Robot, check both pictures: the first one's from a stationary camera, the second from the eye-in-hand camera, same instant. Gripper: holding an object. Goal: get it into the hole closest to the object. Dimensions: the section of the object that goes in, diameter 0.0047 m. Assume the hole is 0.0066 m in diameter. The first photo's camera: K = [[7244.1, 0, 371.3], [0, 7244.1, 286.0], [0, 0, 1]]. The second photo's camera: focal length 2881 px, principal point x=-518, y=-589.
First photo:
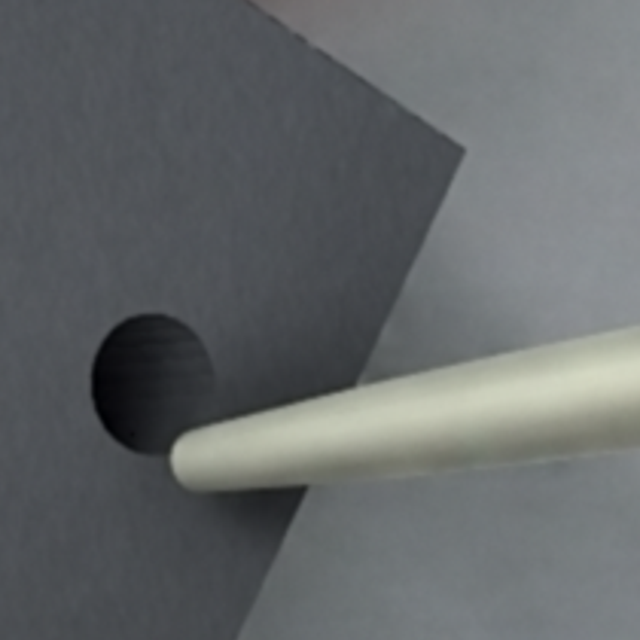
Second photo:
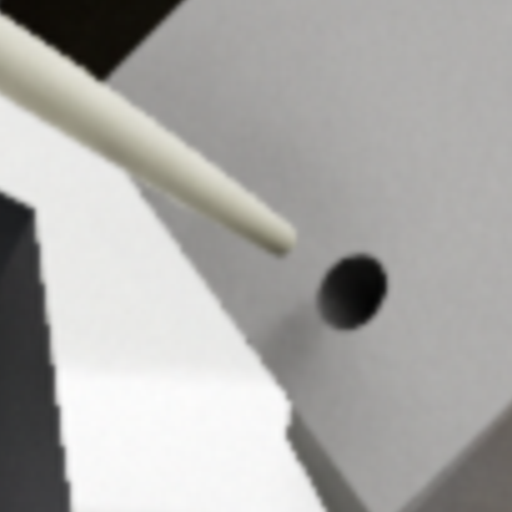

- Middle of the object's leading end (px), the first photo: x=191, y=462
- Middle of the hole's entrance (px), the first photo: x=153, y=384
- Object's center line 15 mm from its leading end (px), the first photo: x=388, y=426
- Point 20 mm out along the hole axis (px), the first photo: x=380, y=365
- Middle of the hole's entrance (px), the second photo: x=352, y=292
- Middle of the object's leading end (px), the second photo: x=284, y=242
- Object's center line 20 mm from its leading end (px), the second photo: x=140, y=145
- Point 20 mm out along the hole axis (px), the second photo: x=203, y=171
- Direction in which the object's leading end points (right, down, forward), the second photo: [0.70, 0.52, 0.49]
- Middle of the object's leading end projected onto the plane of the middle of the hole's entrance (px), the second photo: x=320, y=272
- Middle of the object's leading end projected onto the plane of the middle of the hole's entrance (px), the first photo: x=135, y=466
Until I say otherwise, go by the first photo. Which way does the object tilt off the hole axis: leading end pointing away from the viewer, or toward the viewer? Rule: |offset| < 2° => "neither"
Toward
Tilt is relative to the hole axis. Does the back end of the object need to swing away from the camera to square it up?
No
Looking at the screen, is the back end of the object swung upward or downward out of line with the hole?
upward
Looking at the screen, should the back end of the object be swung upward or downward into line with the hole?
downward
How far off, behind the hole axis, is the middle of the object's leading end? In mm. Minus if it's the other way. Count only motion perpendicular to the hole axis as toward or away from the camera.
-1
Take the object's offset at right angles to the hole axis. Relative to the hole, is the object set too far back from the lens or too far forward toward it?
Too far forward toward the lens, 1 mm.
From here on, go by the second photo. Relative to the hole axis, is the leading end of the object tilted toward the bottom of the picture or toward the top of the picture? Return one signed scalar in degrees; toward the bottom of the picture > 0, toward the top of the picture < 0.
-3.5
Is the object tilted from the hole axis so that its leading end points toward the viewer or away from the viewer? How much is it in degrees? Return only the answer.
5.8° away
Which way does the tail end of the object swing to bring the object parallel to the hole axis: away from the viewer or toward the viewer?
Away
